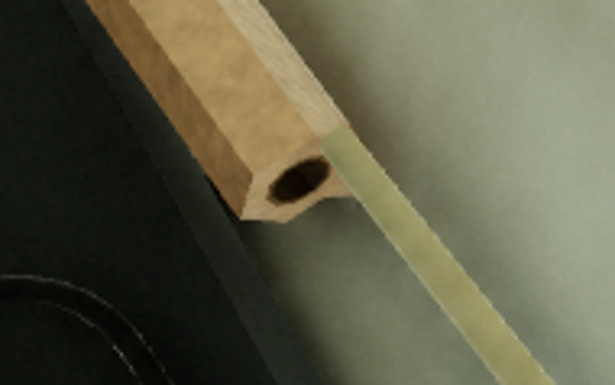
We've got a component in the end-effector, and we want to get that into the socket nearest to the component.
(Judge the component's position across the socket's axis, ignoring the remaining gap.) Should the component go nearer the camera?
No

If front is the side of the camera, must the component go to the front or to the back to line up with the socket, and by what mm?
To the back, 5 mm.

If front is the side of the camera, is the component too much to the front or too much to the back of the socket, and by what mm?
Too much to the front, 5 mm.

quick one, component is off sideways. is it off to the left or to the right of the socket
to the right

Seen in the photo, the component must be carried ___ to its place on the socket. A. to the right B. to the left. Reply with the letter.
B

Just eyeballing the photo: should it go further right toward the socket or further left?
It should go further left.

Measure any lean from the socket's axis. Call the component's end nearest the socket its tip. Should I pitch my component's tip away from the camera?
No.

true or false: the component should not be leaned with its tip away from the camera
true

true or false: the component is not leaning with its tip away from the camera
false
